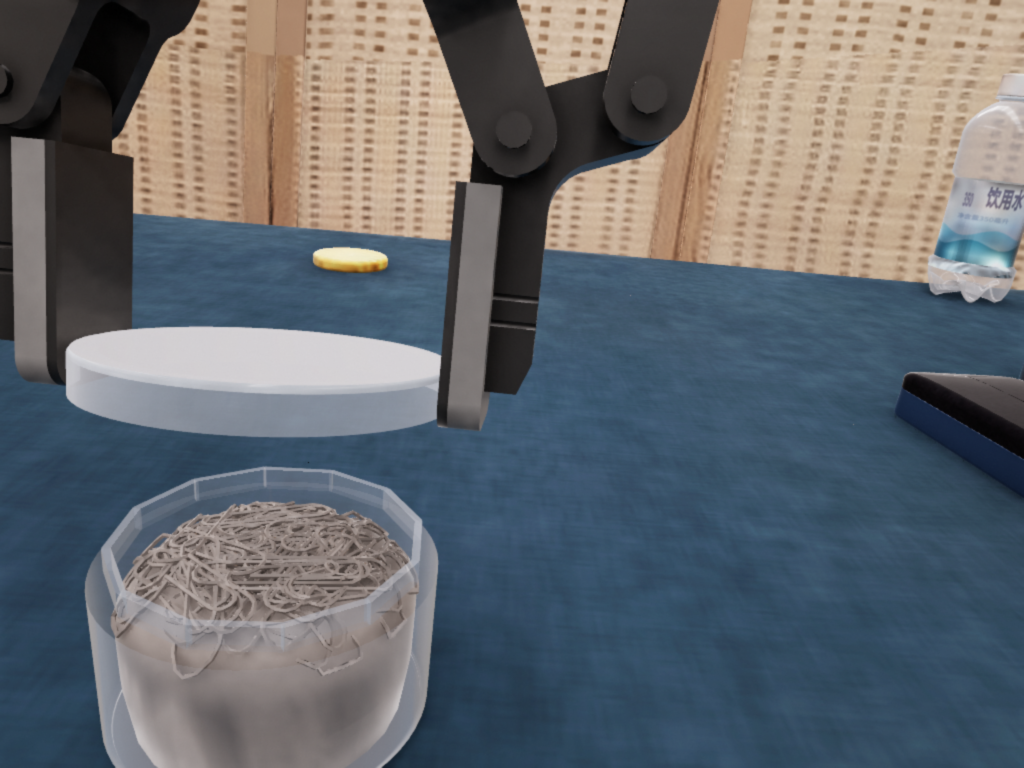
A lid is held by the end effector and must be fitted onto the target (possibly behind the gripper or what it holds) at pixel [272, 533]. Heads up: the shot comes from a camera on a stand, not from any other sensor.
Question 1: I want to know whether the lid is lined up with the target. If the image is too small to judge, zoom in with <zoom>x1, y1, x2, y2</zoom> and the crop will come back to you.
<zoom>0, 100, 610, 710</zoom>
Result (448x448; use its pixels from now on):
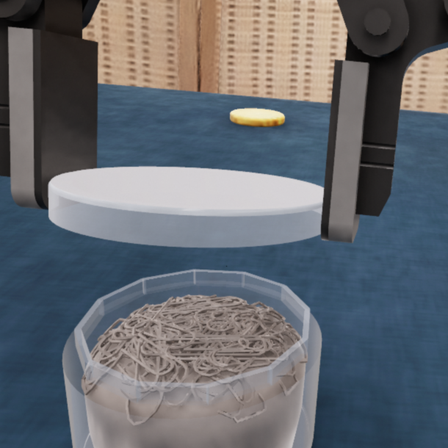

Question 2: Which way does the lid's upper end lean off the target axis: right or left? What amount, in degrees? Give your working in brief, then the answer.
Leading end at (199, 214)
10 mm back along its center line: (201, 171)
If it were straight, that would be at (199, 172)
The difference has a component of 2.2 px right
At about 4.66 px/mm, that's 2.2 / 4.66 = 0.5 mm
Its upper end leans asin(0.5 / 10) = 3° that way, so its leading end points left
=> right, 3°

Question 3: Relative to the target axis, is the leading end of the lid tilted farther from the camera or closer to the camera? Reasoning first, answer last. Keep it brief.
Leading end at (199, 214)
10 mm back along its center line: (201, 171)
If it were straight, that would be at (199, 172)
The difference has a component of 2.1 px farther from the camera
At about 1.28 px/mm, that's 2.1 / 1.28 = 1.6 mm
Its upper end leans asin(1.6 / 10) = 9° that way, so its leading end points closer to the camera
=> closer

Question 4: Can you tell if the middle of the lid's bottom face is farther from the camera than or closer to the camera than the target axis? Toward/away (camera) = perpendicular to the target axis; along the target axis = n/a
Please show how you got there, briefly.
Leading end at (199, 214), target at (199, 318)
Gap along the axis ≈ 25.6 mm
Pushed straight on, it lands at (200, 312)
Its miss has a component of 5.5 px farther from the camera
Scale that way ≈ 2.12 px/mm
Offset = 5.5 / 2.12 = 2.6 mm
=> farther
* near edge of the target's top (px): (200, 388)
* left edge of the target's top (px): (75, 325)
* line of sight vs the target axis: 59°
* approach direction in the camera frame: [-0.09, 0.94, 0.33]
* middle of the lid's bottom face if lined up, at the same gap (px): (198, 218)
